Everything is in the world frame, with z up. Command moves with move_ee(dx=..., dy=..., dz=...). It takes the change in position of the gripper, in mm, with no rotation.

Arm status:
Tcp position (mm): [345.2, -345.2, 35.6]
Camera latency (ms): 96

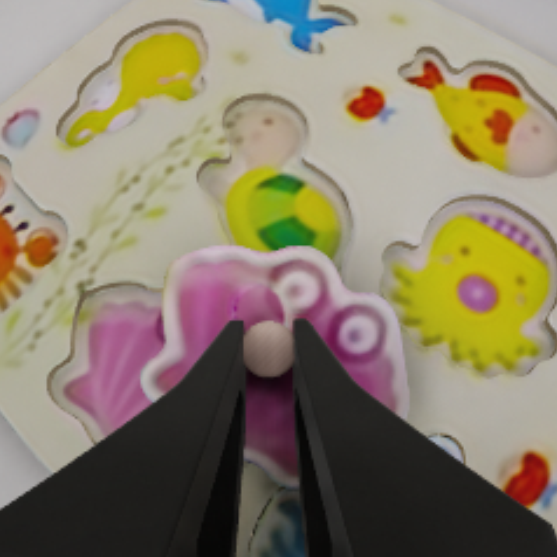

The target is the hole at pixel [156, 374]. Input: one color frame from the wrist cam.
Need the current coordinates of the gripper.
[345.2, -345.2, 35.6]
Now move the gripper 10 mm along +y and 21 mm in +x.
move_ee(dx=21.0, dy=10.0, dz=0.0)
